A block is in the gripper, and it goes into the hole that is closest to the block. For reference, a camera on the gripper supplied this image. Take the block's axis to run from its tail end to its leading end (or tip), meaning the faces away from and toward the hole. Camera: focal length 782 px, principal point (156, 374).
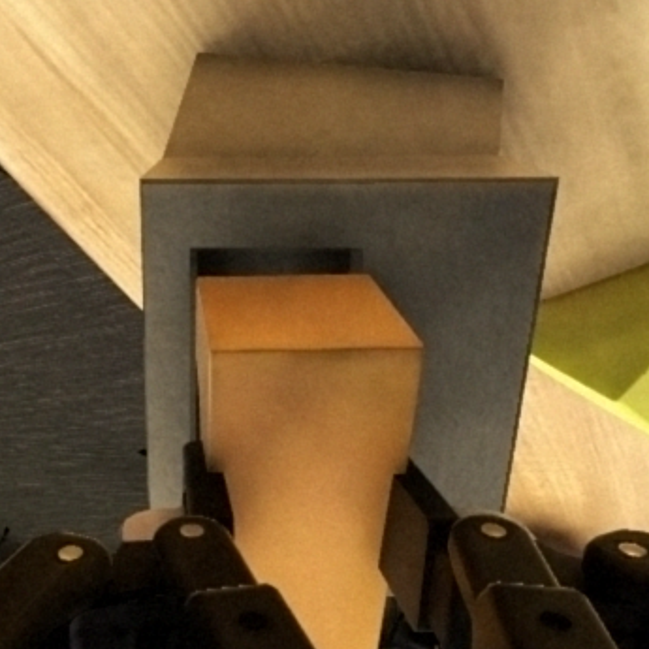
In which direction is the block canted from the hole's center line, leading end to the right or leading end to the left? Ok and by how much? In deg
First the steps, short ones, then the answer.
Leading end at (272, 423)
30 mm back along its center line: (293, 498)
If it were straight, that would be at (274, 486)
The difference has a component of 19.4 px to the right
At about 4.98 px/mm, that's 19.4 / 4.98 = 3.9 mm
Its tail end leans asin(3.9 / 30) = 7° that way, so its leading end points to the left
So: Left, 7°
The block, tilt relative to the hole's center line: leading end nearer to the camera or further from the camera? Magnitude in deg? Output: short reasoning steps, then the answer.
If it were straight, the block would be seen about 25° from end-on
It's seen about 32° from end-on
Its tail end leans 32 - 25 = 7° further from the camera, so its leading end points nearer to the camera
So: Nearer, 7°
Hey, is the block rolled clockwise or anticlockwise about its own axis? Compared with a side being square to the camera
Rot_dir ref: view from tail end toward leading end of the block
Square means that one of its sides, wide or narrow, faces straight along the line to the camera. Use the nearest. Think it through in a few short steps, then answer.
Across its leading end, its midline runs from (193, 425) to (350, 422)
Square to the camera, that would run from (196, 444) to (349, 402)
So it's rolled about 17° clockwise
So: Clockwise
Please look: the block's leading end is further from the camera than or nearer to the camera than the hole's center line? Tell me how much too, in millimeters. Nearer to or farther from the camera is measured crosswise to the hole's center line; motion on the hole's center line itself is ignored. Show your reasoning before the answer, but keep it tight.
Leading end at (272, 423), hole at (269, 403)
Gap along the axis ≈ 7.0 mm
Pushed straight in, it lands at (271, 411)
Its miss has a component of 7.9 px further from the camera
Scale that way ≈ 3.73 px/mm
Offset = 7.9 / 3.73 = 2.1 mm
So: Further, 2.1 mm
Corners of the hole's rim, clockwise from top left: (188, 246), (364, 247), (341, 543), (189, 535)
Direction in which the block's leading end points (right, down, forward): [-0.02, -0.45, 0.89]
